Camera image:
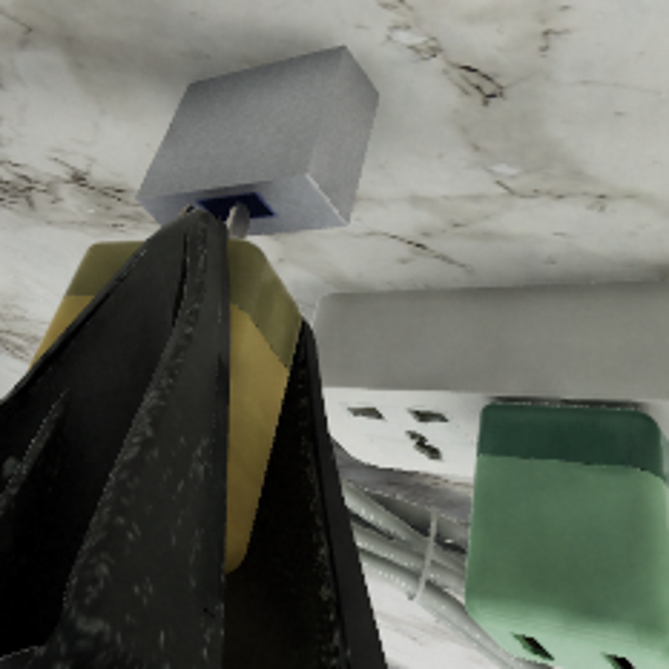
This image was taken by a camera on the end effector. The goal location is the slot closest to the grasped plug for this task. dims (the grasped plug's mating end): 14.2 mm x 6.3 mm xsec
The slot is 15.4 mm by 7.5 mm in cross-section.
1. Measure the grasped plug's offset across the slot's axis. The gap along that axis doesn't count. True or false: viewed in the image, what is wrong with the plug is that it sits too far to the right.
False
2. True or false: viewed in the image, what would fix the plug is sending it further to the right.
True
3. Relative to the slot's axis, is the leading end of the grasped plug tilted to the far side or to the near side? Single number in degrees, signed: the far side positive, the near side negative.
2
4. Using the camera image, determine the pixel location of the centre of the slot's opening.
(235, 208)
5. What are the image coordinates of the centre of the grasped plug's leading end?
(218, 208)
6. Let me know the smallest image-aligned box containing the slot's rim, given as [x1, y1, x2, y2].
[198, 193, 274, 221]
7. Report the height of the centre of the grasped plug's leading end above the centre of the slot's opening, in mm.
1.6
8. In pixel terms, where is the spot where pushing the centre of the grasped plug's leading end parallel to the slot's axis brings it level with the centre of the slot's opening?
(220, 202)
